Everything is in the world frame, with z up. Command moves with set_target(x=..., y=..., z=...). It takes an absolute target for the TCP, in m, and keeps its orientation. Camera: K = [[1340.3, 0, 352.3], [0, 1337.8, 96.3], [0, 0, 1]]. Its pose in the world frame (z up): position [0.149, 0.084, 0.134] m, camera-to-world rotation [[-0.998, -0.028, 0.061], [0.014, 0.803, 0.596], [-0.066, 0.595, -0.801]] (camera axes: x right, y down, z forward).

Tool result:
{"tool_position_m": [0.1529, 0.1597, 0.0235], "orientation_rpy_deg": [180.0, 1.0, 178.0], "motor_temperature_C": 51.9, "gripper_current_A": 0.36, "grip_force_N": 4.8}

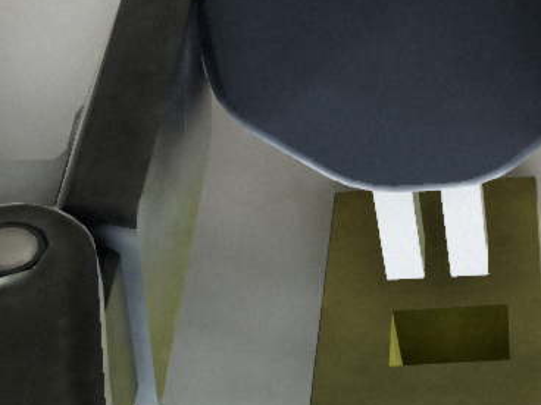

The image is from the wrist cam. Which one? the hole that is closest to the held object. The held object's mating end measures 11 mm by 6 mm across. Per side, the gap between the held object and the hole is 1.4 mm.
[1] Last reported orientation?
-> [180.0, 1.0, 178.0]
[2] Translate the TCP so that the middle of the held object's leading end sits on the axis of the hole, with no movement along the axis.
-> set_target(x=0.1530, y=0.1597, z=0.0234)
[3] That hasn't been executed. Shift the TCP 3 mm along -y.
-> set_target(x=0.1529, y=0.1567, z=0.0235)
